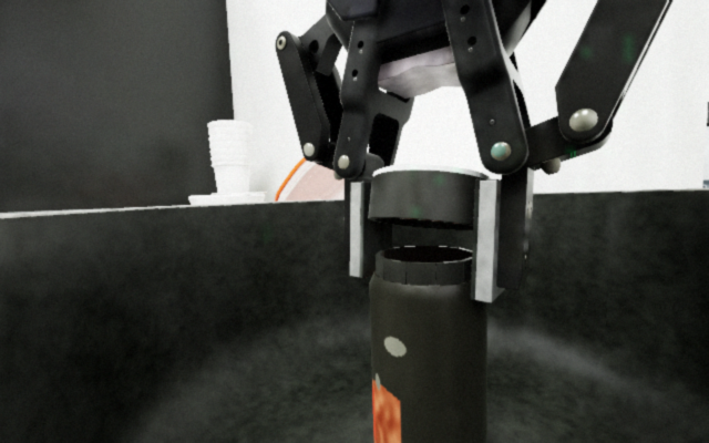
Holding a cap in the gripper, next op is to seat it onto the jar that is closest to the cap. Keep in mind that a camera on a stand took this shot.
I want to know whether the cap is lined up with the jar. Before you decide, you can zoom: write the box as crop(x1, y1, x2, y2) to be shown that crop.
crop(310, 130, 500, 320)
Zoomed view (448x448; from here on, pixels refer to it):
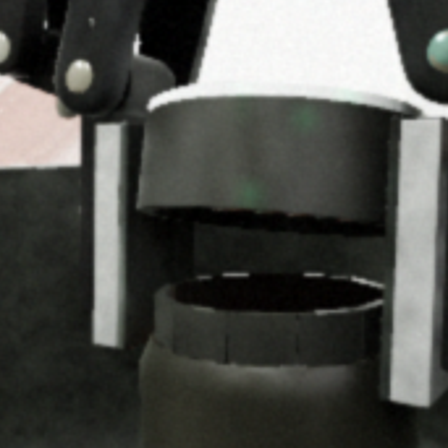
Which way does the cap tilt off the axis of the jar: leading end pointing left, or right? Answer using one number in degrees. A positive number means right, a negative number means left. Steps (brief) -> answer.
Leading end at (273, 223)
10 mm back along its center line: (279, 158)
If it were straight, that would be at (272, 157)
The difference has a component of 7.0 px right
At about 6.8 px/mm, that's 7.0 / 6.8 = 1.0 mm
Its back end leans asin(1.0 / 10) = 6° that way, so its leading end points left
=> -6
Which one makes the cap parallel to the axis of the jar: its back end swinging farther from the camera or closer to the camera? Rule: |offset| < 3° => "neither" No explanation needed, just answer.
closer
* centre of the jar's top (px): (272, 290)
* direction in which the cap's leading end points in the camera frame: [-0.10, 0.99, -0.06]
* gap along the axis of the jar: 10.3 mm
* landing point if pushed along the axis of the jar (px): (274, 290)
